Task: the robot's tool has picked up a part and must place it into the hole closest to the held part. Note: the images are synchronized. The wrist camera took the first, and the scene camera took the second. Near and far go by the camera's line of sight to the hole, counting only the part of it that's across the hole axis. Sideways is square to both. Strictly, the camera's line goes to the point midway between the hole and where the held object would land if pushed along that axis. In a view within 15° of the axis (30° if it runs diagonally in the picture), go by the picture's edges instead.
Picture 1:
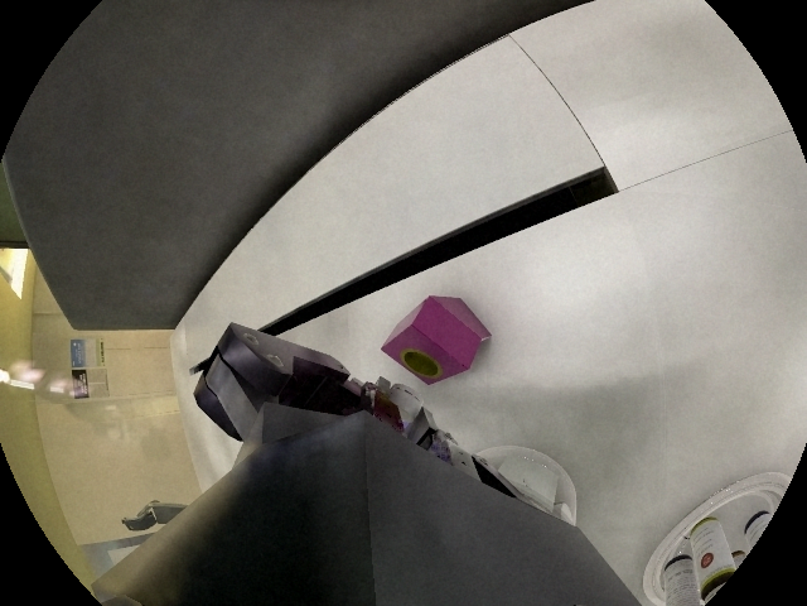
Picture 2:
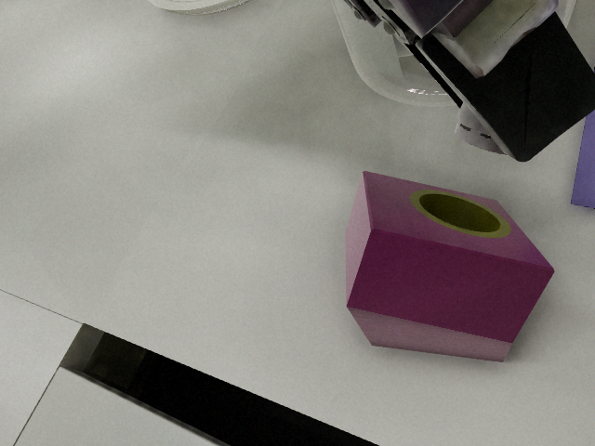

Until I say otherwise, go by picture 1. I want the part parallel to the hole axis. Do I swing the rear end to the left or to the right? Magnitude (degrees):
Right, 0.8 deg

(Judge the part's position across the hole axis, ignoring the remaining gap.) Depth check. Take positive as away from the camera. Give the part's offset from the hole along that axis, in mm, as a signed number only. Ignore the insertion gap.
+3

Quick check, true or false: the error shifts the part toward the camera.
False

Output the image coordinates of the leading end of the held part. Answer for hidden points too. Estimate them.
(407, 394)

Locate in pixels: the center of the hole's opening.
(420, 364)

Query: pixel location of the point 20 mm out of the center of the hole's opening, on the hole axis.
(406, 390)

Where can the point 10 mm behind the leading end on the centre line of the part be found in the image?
(399, 407)

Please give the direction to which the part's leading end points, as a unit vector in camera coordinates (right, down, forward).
[0.46, -0.64, 0.61]

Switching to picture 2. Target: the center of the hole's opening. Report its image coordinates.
(459, 211)

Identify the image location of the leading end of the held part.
(492, 143)

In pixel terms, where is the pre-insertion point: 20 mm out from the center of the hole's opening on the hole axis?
(487, 144)

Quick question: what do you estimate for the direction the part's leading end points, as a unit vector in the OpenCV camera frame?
[-0.18, 0.86, 0.48]

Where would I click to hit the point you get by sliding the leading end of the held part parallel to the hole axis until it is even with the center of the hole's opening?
(464, 209)

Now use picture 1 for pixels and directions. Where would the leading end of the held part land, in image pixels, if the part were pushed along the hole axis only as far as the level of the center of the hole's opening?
(422, 367)
